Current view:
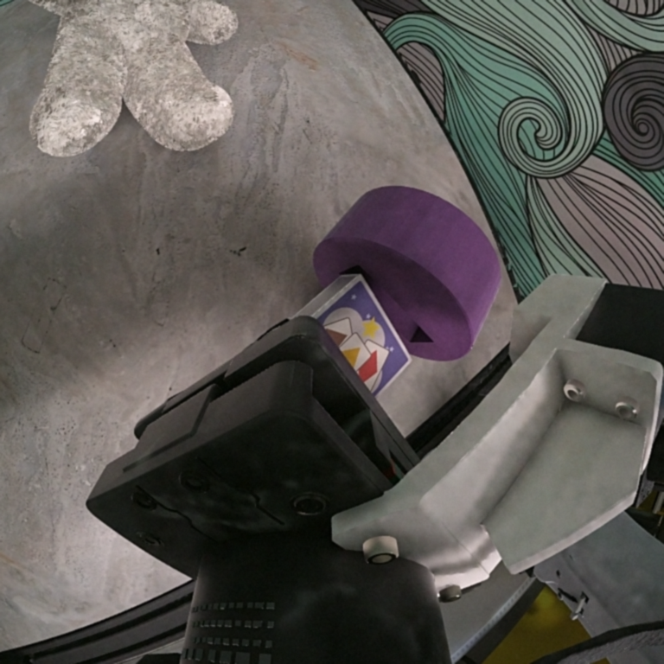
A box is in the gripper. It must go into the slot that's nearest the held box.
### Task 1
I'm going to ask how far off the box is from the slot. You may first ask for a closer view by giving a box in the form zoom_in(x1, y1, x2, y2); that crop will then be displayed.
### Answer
zoom_in(340, 210, 520, 390)
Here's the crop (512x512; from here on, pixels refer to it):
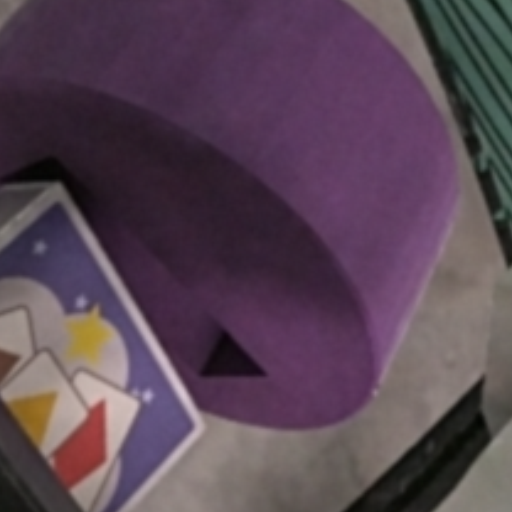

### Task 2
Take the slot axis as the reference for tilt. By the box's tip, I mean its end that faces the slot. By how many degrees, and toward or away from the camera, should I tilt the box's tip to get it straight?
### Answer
1.6 degrees, toward the camera.

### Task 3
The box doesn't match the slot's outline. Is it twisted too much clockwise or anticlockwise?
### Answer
clockwise

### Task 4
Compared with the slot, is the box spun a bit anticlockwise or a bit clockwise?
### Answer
clockwise

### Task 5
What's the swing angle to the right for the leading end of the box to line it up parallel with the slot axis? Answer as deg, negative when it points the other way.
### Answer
-11.1

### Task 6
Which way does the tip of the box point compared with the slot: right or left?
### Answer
Right

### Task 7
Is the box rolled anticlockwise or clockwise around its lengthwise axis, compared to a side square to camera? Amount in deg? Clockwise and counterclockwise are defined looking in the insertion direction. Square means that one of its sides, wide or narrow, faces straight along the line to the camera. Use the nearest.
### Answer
28.0° clockwise

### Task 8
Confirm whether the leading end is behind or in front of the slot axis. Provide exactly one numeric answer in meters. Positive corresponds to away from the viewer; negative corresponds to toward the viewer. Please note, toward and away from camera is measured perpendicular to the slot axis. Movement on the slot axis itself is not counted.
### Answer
0.000

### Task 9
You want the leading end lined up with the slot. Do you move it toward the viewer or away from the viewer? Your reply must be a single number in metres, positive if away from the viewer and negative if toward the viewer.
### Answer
0.000
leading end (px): (112, 306)
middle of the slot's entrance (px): (135, 277)
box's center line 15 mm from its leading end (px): (55, 361)
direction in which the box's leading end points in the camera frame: [0.71, -0.65, 0.29]
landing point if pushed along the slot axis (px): (132, 275)
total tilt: 11.2°
